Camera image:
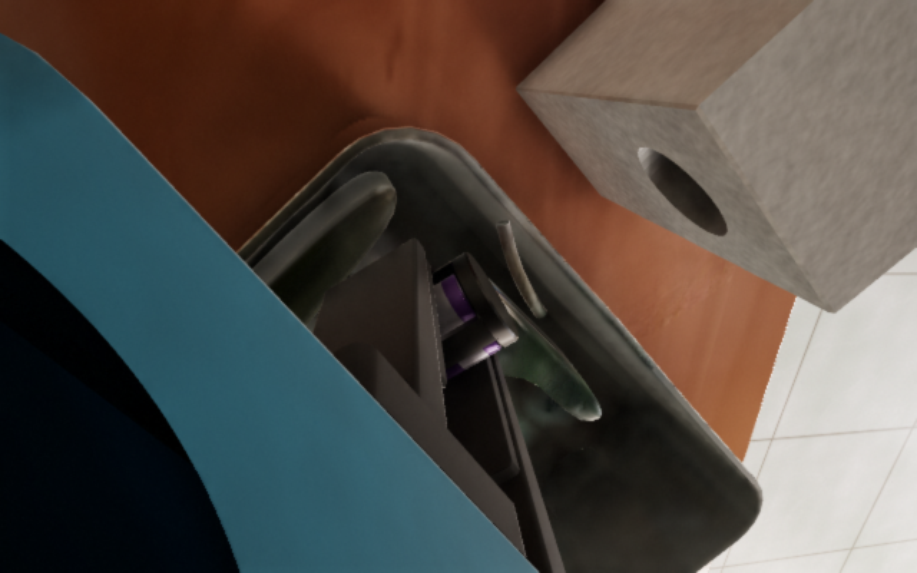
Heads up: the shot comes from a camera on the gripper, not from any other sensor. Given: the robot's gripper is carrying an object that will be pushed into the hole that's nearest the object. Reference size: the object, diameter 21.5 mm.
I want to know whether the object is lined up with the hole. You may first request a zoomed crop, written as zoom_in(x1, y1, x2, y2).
zoom_in(280, 0, 800, 520)
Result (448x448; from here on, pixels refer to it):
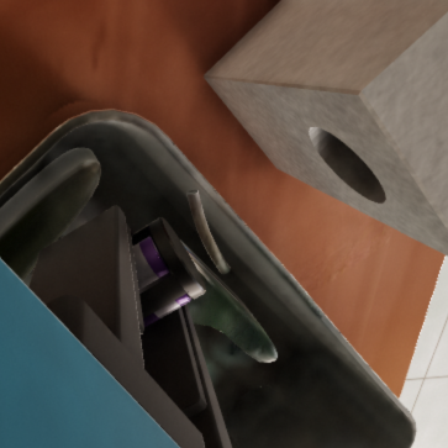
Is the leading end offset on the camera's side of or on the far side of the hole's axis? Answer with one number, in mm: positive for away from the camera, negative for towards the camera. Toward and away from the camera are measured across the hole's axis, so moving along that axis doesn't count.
-3
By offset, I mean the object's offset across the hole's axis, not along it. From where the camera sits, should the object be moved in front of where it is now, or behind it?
behind
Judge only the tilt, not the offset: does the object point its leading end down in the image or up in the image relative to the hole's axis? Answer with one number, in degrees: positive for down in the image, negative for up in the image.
11
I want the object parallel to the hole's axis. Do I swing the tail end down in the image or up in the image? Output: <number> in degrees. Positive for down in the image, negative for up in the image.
11
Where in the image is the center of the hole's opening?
(345, 165)
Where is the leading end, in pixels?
(184, 253)
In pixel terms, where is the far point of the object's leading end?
(188, 252)
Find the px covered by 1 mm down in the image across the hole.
4.2
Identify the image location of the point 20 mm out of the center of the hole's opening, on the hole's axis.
(281, 222)
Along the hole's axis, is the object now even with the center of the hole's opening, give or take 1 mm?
No
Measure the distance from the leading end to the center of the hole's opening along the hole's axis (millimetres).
42 mm
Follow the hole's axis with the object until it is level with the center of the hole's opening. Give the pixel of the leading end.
(317, 132)
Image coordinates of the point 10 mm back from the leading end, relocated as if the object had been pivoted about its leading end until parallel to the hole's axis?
(154, 280)
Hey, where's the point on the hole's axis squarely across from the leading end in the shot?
(212, 283)
